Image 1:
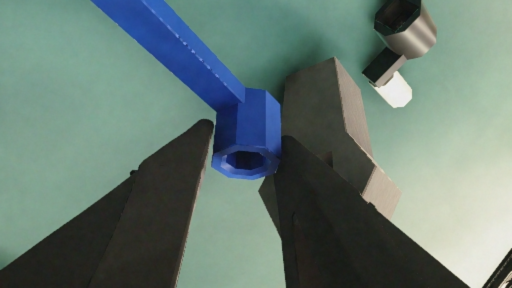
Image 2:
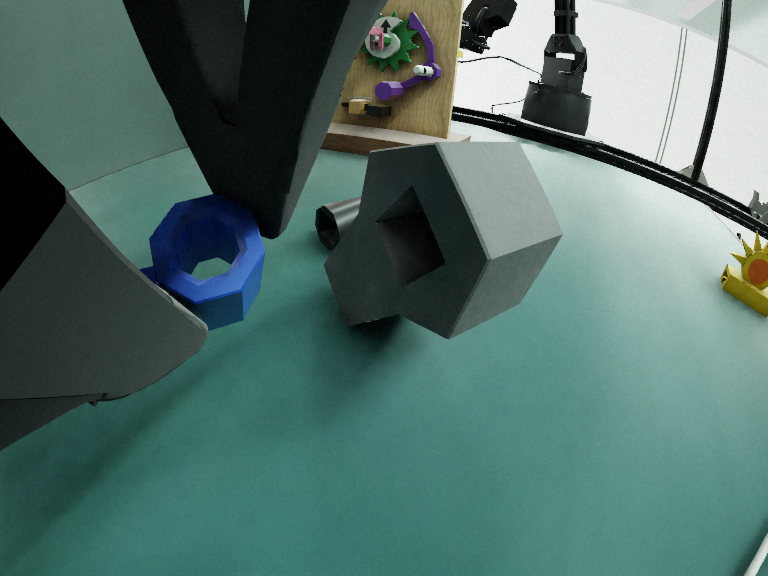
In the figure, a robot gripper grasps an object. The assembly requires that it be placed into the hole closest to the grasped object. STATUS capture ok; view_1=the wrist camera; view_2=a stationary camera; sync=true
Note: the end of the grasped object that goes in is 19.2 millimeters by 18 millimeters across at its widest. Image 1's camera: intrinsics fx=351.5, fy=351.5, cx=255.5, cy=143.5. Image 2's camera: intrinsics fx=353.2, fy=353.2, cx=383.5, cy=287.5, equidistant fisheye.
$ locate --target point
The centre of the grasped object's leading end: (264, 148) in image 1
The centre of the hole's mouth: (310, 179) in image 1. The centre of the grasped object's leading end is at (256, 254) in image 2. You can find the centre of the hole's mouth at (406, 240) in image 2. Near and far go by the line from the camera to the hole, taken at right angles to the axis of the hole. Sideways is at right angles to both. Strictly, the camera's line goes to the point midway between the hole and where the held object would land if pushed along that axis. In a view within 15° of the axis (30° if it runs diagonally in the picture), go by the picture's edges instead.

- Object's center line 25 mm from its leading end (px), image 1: (208, 104)
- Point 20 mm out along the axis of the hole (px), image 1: (281, 159)
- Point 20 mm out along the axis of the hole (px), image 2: (329, 260)
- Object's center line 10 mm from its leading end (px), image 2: (205, 268)
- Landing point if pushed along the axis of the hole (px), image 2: (408, 218)
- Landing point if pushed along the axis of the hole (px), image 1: (319, 187)

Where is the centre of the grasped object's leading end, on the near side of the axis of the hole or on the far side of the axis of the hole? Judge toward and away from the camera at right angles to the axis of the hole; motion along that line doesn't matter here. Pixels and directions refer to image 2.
Near side

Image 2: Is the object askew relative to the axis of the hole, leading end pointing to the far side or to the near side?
Near side

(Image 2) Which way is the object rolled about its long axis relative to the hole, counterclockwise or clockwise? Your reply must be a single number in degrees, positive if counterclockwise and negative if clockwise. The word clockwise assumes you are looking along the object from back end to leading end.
5

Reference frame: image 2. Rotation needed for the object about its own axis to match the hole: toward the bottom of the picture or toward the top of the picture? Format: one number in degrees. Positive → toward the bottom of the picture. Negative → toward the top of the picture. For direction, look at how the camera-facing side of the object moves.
5

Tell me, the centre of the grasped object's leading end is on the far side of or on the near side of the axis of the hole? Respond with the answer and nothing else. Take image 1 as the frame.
Near side
